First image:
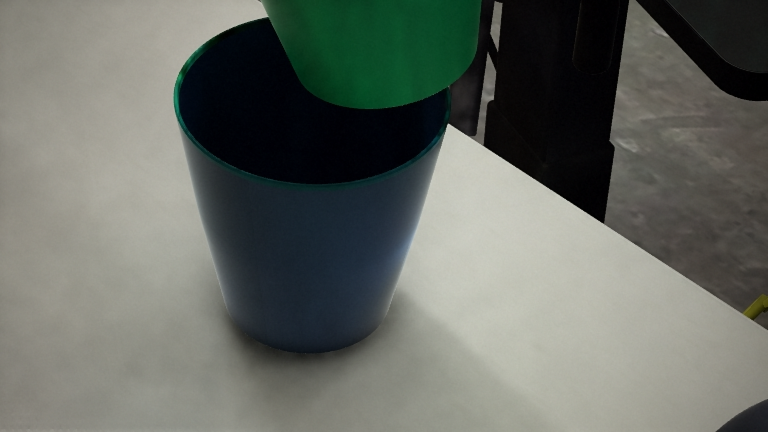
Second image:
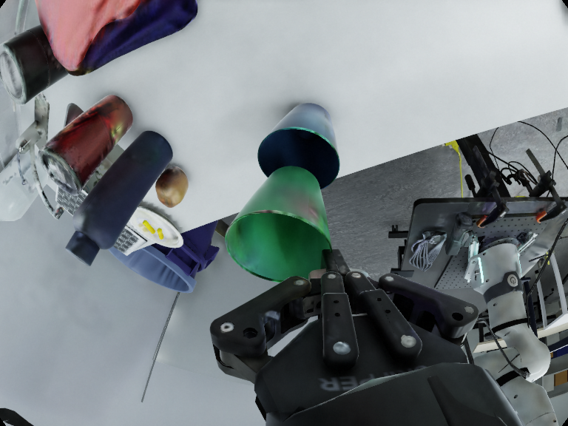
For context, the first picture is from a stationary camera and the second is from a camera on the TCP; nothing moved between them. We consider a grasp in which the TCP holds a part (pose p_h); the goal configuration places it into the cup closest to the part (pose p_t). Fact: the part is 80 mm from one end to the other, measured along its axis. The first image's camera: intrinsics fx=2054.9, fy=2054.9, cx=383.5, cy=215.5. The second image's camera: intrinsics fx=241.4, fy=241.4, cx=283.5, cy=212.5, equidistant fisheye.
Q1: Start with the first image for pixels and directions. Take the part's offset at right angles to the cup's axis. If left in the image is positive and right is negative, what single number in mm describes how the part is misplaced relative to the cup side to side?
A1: -20.2 mm
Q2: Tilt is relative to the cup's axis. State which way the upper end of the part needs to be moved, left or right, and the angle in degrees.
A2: Right, 11.2 degrees
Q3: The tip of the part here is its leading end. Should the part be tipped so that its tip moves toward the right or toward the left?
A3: Its tip should move toward the left.
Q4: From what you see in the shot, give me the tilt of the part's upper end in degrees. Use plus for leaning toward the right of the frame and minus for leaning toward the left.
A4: -11.2°
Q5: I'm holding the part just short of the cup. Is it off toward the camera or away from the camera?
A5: It's off away from the camera.
